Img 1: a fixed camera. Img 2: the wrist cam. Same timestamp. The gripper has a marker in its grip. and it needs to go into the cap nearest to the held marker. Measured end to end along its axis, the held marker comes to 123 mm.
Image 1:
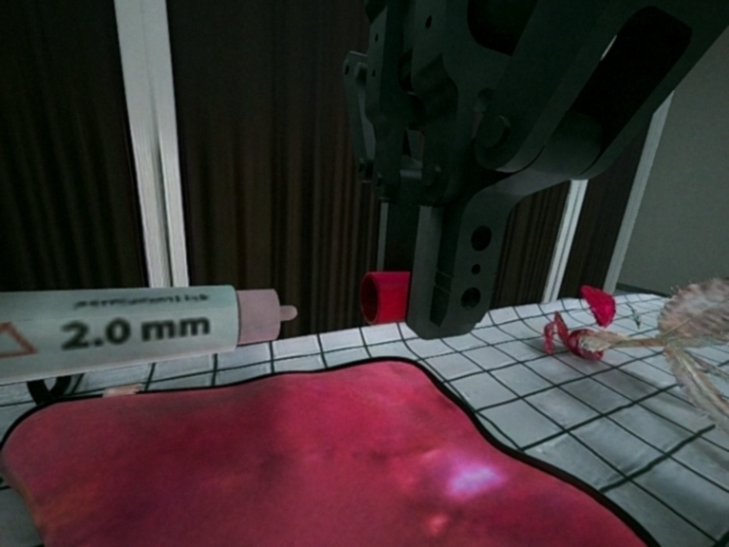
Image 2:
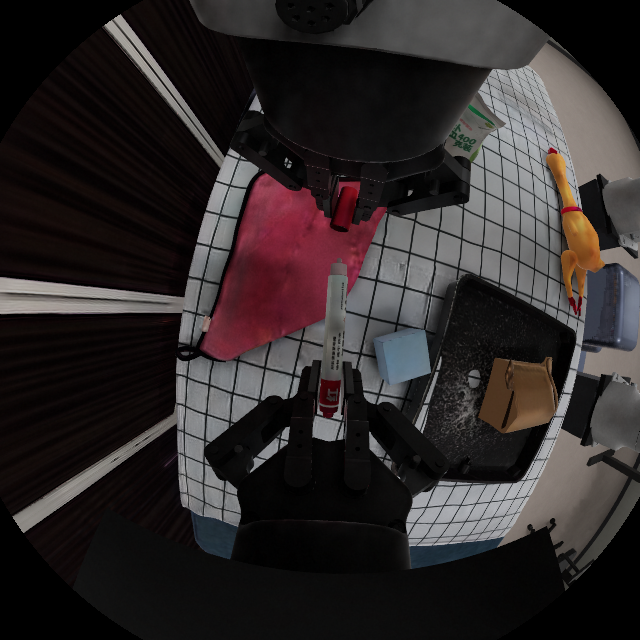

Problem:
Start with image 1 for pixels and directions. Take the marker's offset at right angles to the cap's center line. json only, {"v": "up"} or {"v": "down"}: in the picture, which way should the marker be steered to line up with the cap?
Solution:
{"v": "up"}
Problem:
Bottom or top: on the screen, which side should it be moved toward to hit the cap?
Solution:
top
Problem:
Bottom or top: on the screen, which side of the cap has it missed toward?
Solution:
bottom
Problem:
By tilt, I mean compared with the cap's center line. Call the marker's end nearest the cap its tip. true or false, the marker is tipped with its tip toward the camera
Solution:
false
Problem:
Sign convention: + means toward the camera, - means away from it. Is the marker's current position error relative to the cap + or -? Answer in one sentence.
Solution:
The error is +.
